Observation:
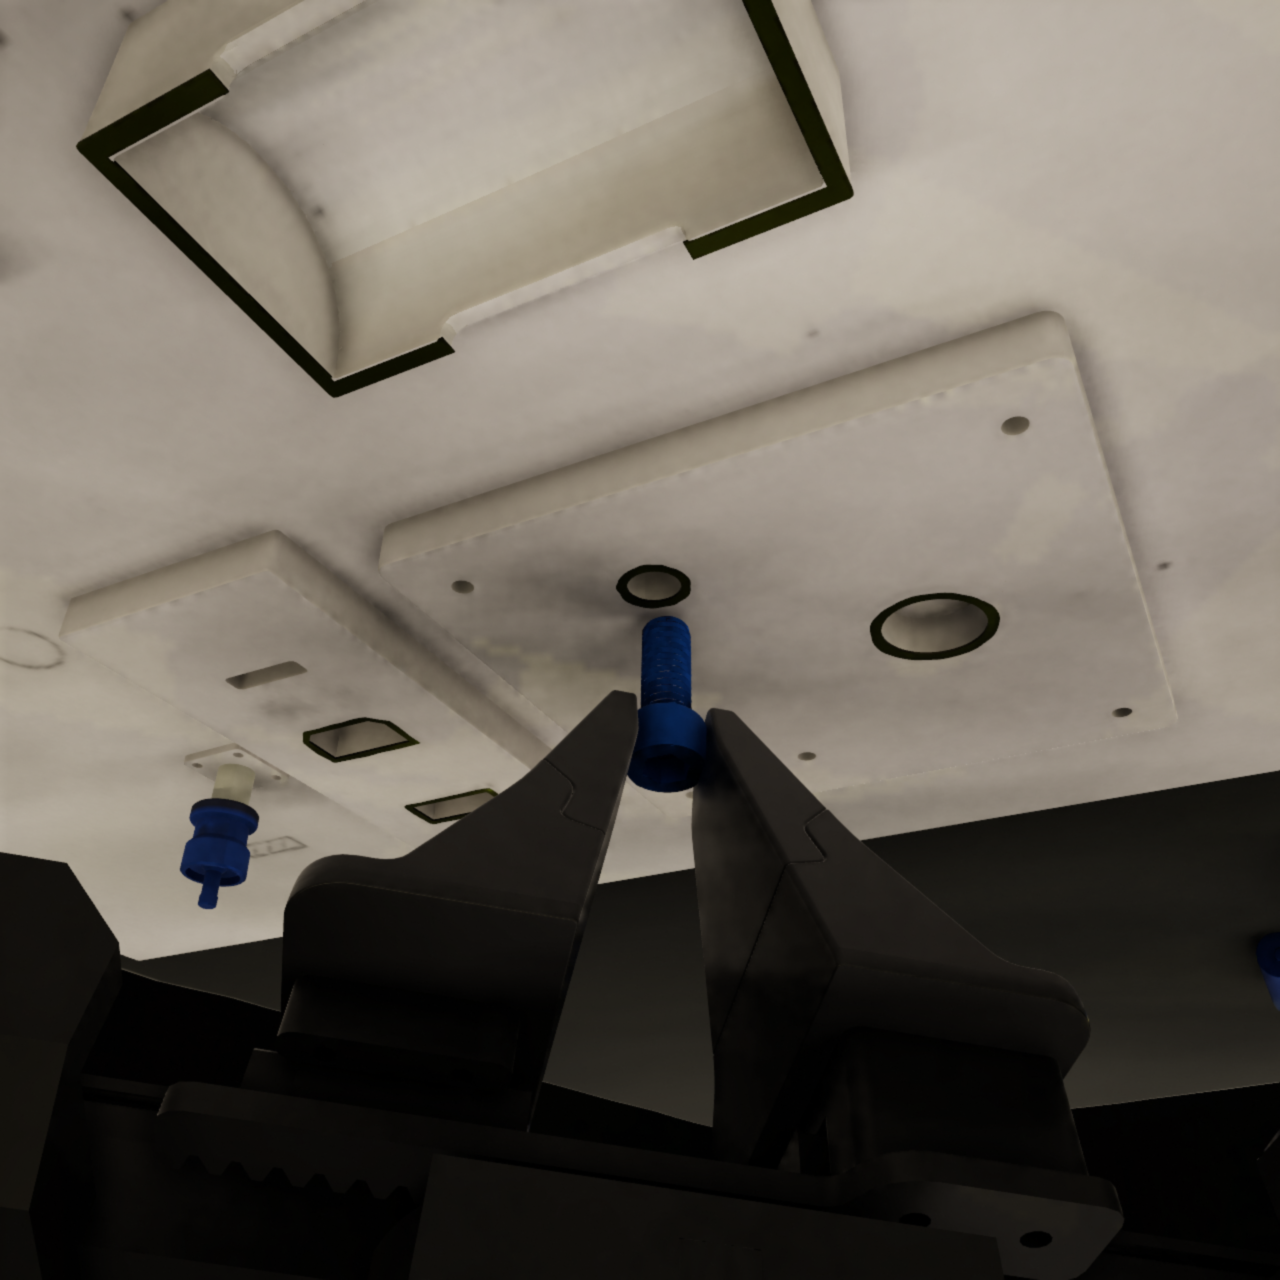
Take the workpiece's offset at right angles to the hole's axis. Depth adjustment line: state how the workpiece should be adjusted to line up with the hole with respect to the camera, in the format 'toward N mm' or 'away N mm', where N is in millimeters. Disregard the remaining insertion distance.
toward 8 mm
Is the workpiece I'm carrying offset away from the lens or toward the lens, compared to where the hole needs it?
It's offset away from the lens.
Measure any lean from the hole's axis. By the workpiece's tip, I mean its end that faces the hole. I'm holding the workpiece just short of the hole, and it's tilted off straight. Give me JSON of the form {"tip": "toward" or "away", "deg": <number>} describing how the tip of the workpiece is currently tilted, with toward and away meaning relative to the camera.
{"tip": "away", "deg": 11}
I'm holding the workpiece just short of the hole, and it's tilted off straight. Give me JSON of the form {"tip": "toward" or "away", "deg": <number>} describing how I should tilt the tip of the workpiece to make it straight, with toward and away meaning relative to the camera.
{"tip": "toward", "deg": 11}
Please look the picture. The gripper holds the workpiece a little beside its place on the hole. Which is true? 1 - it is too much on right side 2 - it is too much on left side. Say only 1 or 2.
1
